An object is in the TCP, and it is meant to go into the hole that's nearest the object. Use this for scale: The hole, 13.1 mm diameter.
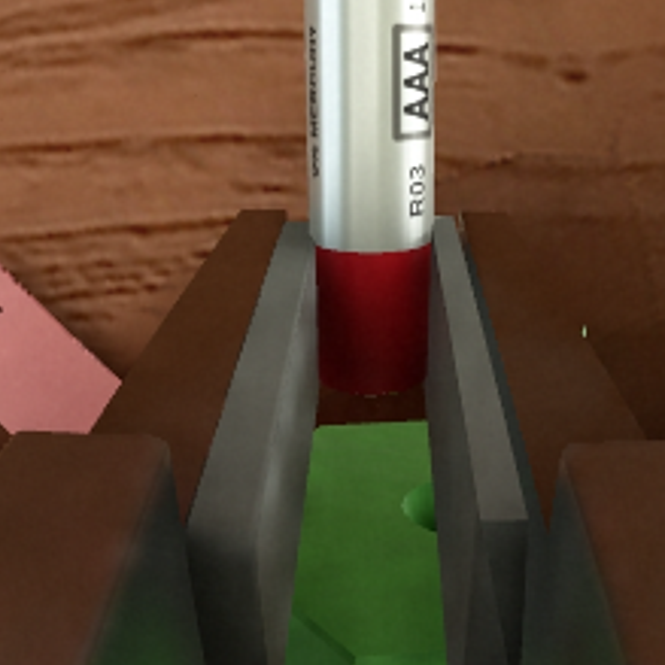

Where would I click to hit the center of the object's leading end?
(371, 384)
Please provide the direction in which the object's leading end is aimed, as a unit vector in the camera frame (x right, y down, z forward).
[0.01, 0.94, 0.35]
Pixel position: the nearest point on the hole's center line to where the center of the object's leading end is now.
(471, 359)
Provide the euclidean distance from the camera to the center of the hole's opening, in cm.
8.7 cm
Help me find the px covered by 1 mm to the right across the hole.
9.6
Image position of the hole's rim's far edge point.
(463, 477)
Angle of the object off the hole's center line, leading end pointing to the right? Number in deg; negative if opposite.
-0.5
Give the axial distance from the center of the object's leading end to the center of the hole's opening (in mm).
16 mm
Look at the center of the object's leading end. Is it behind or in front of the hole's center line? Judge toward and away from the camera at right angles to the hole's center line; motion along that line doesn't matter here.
in front
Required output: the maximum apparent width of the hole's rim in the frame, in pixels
126 px
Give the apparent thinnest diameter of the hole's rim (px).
58 px
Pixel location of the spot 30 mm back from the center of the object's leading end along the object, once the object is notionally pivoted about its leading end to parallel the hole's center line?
(368, 36)
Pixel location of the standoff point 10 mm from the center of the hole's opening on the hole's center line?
(469, 415)
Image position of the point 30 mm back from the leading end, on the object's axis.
(369, 35)
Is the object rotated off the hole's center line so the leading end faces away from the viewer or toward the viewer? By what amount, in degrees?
away, 4.7°
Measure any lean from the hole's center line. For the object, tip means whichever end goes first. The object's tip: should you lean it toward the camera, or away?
toward
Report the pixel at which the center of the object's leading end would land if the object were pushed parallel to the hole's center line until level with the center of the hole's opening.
(372, 539)
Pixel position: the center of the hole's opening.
(465, 505)
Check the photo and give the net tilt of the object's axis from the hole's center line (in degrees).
4.7°
